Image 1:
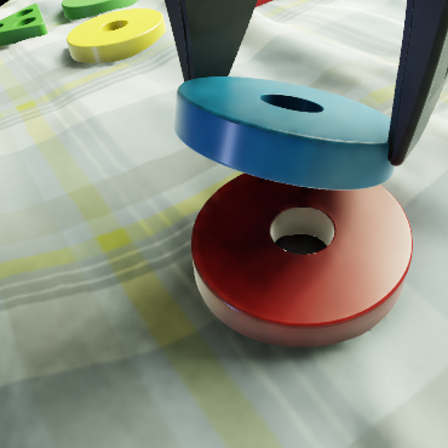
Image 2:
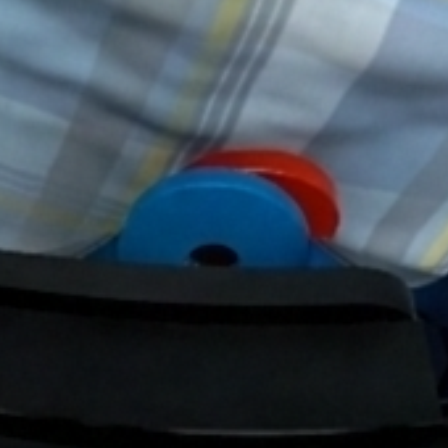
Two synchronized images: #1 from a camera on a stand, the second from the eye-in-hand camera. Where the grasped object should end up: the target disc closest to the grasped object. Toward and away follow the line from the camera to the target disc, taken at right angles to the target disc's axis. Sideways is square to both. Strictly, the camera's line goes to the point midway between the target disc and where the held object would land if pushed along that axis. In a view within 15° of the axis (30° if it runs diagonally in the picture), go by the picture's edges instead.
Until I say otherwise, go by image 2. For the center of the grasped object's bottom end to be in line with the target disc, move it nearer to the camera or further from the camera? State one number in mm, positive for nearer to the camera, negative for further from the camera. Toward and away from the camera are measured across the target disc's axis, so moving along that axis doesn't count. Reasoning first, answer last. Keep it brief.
Image 2: leading end at (214, 247), target disc at (252, 225)
Image 1: leading end at (284, 142), target disc at (302, 229)
Let g be the gap along the axis, d the offset away from image 2's camera, and s the offset to the right in image 2
s ≈ -9.1 mm
In image 2 it looks 5.5 mm out along the axis: 0.81 g + 0.58 d + 0.02 s = 5.5
In image 1 it looks 16.7 mm out along the axis: 0.71 g - 0.61 d - 0.35 s = 16.7
Solving: g = 12.5 mm, d = -7.6 mm
=> -7.6
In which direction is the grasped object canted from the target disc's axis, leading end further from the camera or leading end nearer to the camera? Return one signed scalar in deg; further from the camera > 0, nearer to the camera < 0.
22
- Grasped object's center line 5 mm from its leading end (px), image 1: (289, 118)
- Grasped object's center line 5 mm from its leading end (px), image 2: (213, 259)
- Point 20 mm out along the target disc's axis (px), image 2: (251, 290)
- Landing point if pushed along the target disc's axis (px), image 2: (216, 207)
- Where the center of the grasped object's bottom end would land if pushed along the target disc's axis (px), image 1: (285, 191)
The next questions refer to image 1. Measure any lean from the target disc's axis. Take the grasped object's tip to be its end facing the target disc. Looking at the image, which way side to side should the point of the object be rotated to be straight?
Right
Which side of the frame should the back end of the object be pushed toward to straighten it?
Left
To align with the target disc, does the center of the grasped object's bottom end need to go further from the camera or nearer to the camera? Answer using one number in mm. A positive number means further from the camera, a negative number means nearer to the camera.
-11.2
